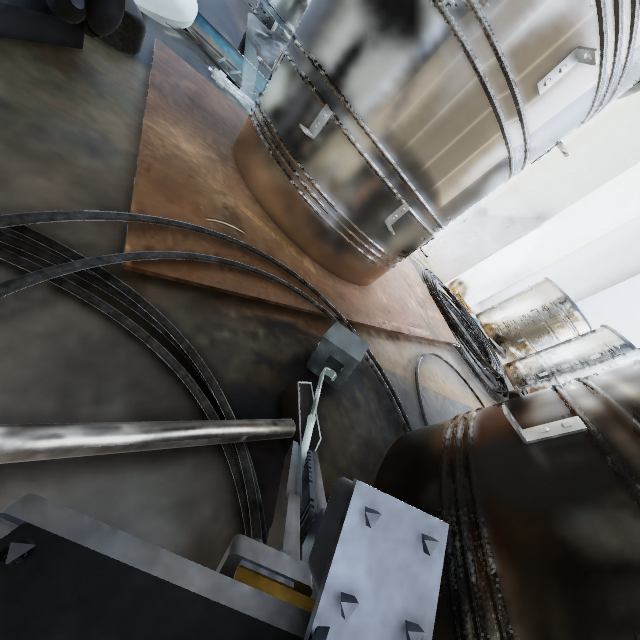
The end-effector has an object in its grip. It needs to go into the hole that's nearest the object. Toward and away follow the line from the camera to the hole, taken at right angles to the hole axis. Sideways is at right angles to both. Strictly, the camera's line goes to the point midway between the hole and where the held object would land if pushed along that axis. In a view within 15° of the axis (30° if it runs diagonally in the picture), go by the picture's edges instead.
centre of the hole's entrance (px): (334, 363)
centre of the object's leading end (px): (329, 371)
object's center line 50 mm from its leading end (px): (321, 408)
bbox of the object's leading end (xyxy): [322, 366, 336, 377]
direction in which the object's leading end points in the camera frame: [0.16, -0.43, 0.89]
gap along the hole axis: 13 mm
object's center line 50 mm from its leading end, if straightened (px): (306, 402)
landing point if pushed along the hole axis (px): (333, 365)
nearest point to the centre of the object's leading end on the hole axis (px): (330, 370)
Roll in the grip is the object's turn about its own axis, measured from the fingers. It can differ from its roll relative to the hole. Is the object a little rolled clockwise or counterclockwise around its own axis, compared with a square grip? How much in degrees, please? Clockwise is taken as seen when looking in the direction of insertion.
counterclockwise, 1 degree
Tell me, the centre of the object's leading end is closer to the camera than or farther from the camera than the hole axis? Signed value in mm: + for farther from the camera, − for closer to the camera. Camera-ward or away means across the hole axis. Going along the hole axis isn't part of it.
2
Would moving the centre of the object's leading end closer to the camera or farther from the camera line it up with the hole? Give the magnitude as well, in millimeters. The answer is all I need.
closer, 2 mm
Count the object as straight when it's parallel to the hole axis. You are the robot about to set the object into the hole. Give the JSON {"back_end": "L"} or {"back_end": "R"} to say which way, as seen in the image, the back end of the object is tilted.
{"back_end": "R"}
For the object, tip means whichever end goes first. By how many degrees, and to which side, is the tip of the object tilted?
15° to the left
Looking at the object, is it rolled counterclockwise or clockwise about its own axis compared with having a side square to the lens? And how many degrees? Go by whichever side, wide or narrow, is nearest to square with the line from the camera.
clockwise, 18 degrees
